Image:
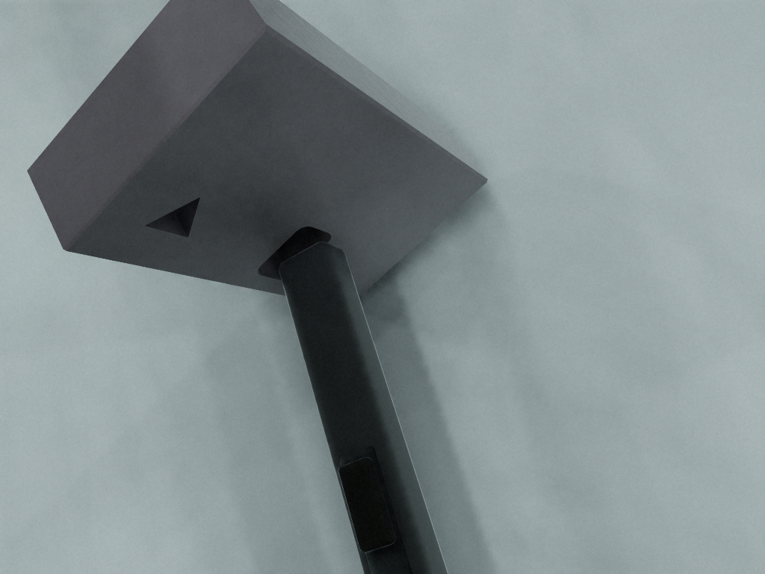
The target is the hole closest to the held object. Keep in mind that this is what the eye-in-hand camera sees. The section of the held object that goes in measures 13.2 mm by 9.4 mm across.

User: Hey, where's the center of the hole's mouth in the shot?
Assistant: (294, 254)

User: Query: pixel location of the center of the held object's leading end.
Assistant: (309, 254)

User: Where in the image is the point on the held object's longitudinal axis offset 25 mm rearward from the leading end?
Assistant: (341, 362)

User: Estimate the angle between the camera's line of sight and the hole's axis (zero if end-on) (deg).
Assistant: 61

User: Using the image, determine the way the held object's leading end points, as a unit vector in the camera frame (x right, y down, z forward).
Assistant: [-0.30, -0.88, 0.36]

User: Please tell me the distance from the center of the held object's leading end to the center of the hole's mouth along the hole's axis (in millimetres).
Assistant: 3.6

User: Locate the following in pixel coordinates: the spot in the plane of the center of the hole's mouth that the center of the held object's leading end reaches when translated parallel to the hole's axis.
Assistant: (301, 242)

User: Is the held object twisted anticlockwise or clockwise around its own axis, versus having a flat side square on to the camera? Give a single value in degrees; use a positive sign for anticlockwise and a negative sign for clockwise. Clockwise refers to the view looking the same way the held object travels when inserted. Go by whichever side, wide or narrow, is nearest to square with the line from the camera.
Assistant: 30

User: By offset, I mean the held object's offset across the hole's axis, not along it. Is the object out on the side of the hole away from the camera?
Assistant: No

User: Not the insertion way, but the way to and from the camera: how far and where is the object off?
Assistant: 2.9 mm too close to the camera

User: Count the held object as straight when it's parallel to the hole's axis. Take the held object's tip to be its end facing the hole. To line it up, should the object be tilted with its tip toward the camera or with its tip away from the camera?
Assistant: Tilt it 3° with its tip away from the camera.

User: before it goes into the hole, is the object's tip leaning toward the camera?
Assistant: yes

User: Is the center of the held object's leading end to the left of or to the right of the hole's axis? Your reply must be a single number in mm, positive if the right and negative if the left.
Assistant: 2.6

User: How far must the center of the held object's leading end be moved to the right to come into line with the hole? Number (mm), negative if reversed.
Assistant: -2.6
